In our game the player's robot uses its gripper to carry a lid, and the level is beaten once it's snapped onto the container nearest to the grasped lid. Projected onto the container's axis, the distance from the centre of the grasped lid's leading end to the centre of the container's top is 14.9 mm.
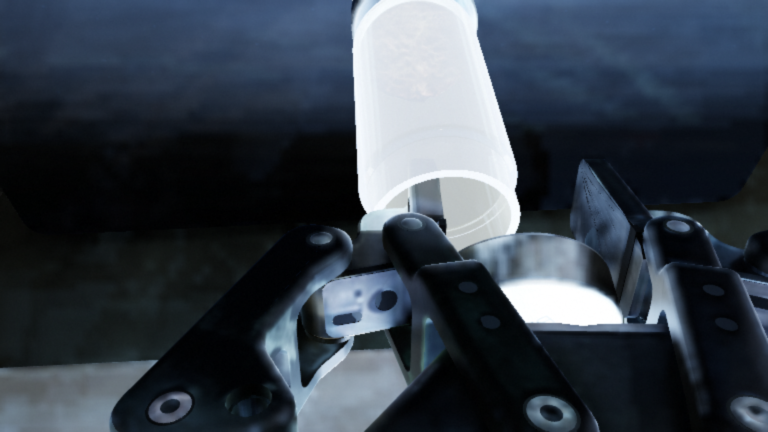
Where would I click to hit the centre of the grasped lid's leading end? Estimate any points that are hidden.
(517, 289)
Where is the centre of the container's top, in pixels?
(444, 225)
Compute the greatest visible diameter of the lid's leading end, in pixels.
182 px
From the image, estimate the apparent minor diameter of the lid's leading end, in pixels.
103 px
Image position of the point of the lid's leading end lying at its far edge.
(524, 334)
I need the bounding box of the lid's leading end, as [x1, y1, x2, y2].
[428, 231, 609, 335]
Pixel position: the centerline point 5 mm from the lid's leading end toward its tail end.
(520, 306)
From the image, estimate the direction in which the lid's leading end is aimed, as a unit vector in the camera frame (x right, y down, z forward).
[0.02, -0.74, 0.67]
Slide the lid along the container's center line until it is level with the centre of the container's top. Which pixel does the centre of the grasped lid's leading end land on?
(506, 243)
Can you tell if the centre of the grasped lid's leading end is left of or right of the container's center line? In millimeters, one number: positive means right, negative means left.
14
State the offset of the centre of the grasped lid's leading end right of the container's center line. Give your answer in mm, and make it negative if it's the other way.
14
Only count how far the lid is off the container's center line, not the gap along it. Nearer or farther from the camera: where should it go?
nearer
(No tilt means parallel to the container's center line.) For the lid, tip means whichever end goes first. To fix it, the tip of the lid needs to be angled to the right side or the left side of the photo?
It needs to be angled to the left side.
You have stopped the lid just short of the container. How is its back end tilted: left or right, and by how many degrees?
Left, 4°
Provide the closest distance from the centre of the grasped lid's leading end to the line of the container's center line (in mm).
19 mm
